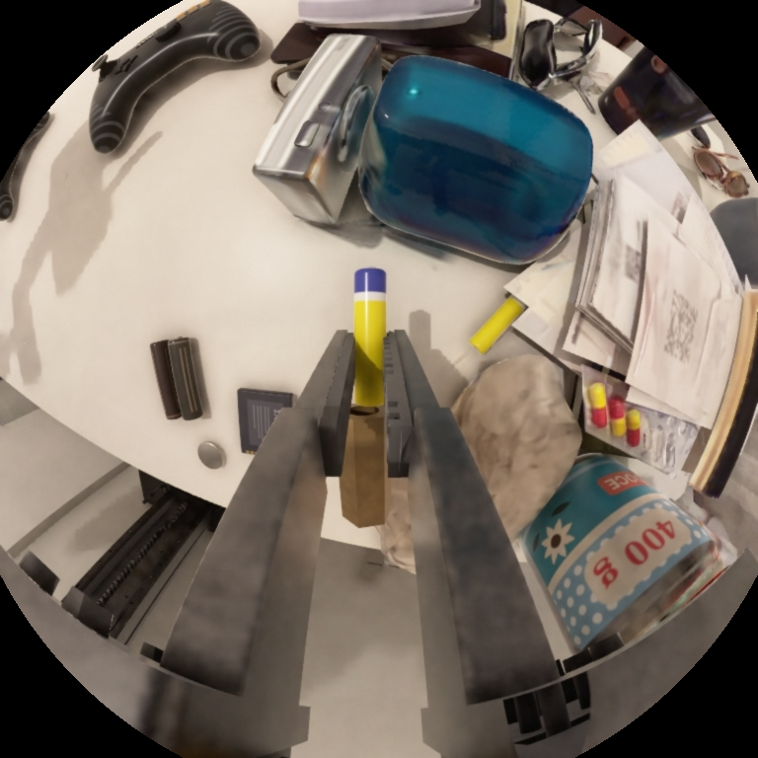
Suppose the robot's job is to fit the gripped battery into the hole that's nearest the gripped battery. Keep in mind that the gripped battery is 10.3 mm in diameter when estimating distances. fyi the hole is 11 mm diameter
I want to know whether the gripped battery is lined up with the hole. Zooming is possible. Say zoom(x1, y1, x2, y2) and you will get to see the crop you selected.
zoom(320, 280, 490, 450)
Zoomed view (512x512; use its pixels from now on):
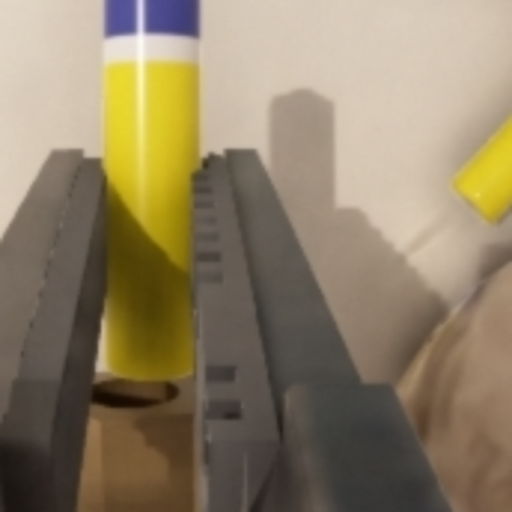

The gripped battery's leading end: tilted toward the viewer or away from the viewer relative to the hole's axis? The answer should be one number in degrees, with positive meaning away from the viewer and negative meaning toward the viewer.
-4.3

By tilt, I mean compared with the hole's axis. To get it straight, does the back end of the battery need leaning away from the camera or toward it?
Toward the camera

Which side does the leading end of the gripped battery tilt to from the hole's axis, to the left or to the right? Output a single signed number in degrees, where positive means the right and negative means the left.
-1.0

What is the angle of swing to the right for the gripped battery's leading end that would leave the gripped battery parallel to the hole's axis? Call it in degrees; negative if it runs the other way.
1.0

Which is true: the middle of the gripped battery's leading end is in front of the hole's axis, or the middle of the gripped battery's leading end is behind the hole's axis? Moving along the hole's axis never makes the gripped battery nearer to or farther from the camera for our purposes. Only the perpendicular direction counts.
in front

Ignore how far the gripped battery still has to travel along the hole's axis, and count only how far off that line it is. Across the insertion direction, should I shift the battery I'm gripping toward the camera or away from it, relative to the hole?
I should shift it away from the camera.

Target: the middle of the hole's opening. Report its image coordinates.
(131, 392)

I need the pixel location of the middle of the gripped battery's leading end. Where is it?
(152, 372)

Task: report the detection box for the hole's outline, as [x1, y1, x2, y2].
[83, 377, 179, 408]

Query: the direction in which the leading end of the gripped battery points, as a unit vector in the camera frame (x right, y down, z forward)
[0.00, 0.99, 0.15]

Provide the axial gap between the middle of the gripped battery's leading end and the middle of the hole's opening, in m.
0.0034

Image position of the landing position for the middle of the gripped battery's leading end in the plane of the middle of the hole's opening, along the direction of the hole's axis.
(153, 402)
